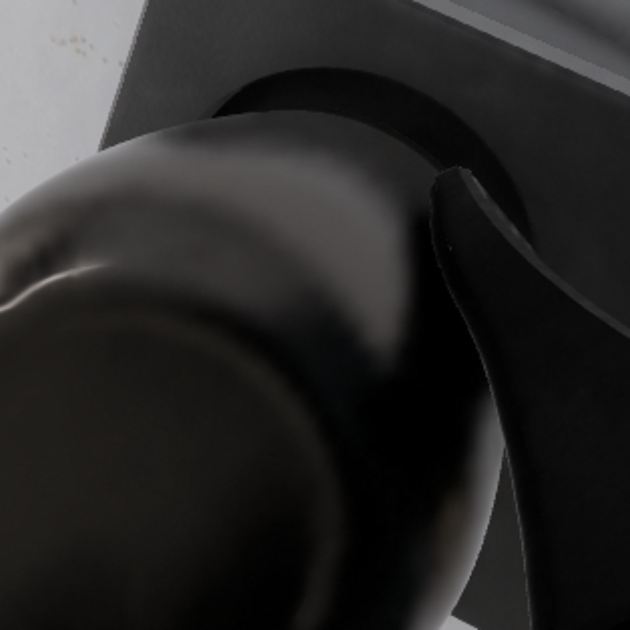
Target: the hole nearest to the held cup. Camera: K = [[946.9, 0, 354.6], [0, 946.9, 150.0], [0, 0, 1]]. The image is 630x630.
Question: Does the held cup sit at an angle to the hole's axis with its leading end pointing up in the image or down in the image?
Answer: down
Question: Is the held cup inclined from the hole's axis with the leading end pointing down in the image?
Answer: yes
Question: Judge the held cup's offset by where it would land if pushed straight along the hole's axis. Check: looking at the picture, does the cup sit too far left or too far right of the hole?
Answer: Too far left
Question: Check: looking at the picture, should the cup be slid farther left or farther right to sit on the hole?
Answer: Farther right
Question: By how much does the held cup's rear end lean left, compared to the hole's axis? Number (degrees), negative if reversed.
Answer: -3.7
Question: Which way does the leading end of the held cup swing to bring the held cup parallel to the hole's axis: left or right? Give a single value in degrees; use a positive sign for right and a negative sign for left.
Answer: 3.7
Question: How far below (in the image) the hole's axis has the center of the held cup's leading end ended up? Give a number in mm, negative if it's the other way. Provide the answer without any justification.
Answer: 4.1
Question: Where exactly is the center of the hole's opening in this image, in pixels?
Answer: [332, 268]
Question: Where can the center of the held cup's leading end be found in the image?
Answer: [305, 300]
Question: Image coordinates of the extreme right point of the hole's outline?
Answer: [538, 287]
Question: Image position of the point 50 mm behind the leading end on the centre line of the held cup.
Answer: [210, 420]
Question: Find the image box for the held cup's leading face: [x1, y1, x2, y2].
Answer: [121, 104, 504, 483]
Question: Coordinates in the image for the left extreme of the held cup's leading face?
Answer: [121, 284]
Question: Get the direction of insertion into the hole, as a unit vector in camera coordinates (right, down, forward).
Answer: [0.26, -0.23, 0.94]
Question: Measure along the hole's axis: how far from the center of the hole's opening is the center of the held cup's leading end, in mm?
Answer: 6.1 mm
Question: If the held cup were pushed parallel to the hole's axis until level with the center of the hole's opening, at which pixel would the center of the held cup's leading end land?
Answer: [315, 287]
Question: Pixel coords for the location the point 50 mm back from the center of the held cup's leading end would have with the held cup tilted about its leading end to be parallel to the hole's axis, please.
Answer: [187, 447]
